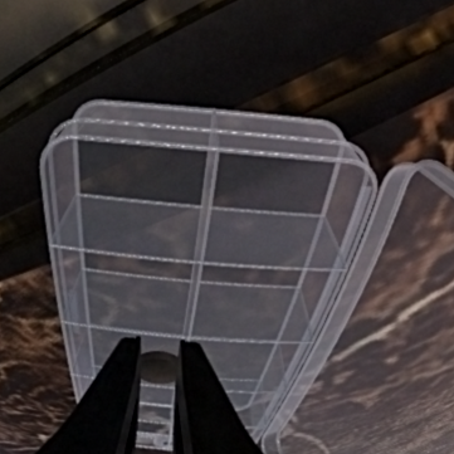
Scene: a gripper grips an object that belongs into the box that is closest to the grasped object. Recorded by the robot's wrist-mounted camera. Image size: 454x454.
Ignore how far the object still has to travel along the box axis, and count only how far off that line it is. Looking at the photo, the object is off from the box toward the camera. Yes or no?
Yes

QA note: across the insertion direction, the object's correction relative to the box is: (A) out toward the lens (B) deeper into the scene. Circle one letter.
B

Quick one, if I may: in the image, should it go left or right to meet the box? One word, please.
left

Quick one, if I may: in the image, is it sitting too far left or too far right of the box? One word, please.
right

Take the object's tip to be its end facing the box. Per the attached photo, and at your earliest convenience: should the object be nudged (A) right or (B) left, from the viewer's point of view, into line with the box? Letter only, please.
B
